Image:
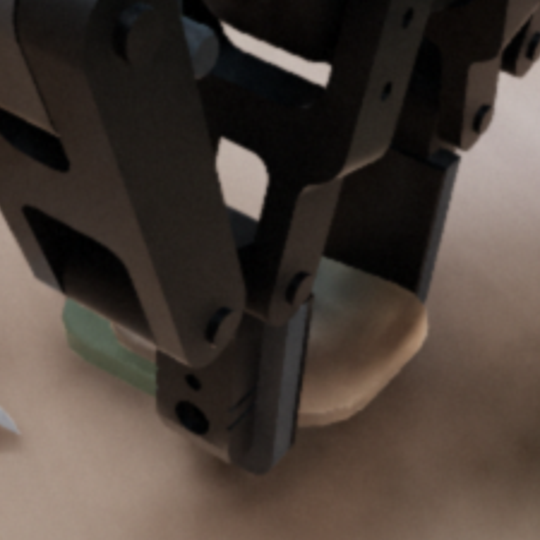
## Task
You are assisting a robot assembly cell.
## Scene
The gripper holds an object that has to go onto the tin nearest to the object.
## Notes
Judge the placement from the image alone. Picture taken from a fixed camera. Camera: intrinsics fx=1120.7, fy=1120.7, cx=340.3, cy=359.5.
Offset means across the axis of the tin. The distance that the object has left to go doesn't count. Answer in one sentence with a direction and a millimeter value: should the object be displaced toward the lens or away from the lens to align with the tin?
It should be displaced 7.8 mm away from the lens.
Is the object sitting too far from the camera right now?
No
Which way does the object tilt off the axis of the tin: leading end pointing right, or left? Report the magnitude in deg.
Right, 3 degrees
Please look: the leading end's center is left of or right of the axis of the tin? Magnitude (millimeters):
Right, 10.1 mm
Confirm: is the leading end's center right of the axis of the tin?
Yes
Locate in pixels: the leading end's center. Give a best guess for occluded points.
(267, 326)
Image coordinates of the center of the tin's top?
(212, 315)
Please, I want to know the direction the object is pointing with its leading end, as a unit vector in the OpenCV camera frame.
[-0.01, 0.76, 0.65]
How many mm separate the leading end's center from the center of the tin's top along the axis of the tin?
4.1 mm
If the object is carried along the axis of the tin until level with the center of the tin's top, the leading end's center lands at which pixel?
(267, 343)
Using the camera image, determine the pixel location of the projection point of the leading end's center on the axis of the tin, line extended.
(212, 298)
